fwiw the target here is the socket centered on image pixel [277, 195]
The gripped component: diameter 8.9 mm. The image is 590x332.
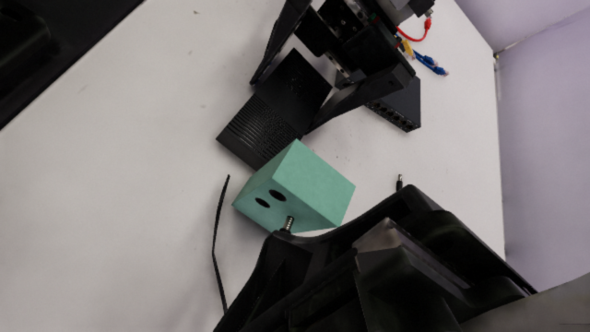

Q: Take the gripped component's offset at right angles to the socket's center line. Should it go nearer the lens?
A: Yes
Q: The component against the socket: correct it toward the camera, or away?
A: toward the camera
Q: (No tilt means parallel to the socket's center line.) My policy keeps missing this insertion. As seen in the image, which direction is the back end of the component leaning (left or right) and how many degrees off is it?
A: Right, 6 degrees
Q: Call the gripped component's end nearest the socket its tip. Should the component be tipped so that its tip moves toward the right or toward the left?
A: Its tip should move toward the right.
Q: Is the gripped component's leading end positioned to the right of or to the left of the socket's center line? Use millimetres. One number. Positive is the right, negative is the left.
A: +15.1
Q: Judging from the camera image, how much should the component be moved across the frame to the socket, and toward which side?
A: 15.1 mm toward the left
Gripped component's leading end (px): (290, 217)
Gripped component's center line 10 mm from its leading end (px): (285, 230)
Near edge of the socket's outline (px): (278, 192)
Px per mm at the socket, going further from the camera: 0.6
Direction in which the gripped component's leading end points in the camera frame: [0.34, -0.77, 0.54]
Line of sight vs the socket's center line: 68°
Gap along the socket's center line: 3.1 mm
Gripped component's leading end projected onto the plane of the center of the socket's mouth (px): (292, 213)
